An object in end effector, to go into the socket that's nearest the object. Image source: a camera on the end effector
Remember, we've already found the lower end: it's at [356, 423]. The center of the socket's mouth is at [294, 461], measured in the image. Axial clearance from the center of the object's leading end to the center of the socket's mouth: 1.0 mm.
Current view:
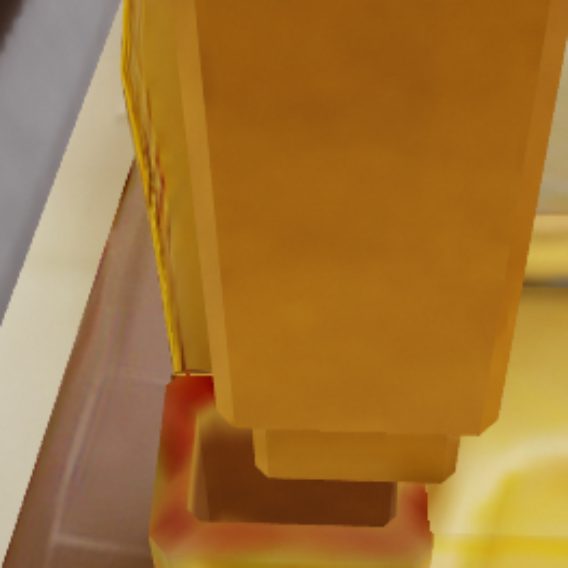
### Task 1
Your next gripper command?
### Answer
Move the object 8.0 mm left and 5.1 mm closer to the camera. Then guide it straight in.
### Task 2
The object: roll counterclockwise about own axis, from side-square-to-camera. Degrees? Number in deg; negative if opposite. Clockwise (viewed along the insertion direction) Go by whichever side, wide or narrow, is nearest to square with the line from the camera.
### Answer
0
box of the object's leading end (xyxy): [254, 365, 455, 484]
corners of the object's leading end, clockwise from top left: [262, 365], [453, 371], [455, 484], [254, 477]
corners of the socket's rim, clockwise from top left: [197, 398], [398, 404], [399, 529], [184, 522]
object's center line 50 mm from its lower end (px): [363, 207]
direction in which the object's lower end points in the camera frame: [-0.01, 0.68, 0.73]
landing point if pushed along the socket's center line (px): [356, 426]
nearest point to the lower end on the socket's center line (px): [294, 458]
